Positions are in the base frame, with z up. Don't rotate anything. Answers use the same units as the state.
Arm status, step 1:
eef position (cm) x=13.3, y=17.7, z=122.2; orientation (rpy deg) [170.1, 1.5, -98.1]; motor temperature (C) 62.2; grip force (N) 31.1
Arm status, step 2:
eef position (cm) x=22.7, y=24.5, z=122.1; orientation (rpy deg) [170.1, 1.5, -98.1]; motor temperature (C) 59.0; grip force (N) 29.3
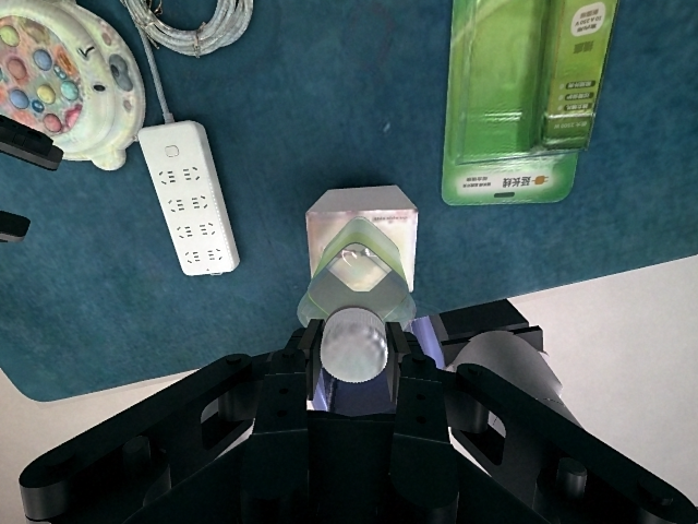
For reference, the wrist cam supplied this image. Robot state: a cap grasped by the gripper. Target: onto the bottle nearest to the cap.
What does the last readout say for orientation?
[170.1, 1.5, -98.1]
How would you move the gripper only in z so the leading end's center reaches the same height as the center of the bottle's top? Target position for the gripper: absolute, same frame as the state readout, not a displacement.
x=22.7, y=24.5, z=121.8
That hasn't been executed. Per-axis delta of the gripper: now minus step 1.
x=9.4, y=6.8, z=-0.1
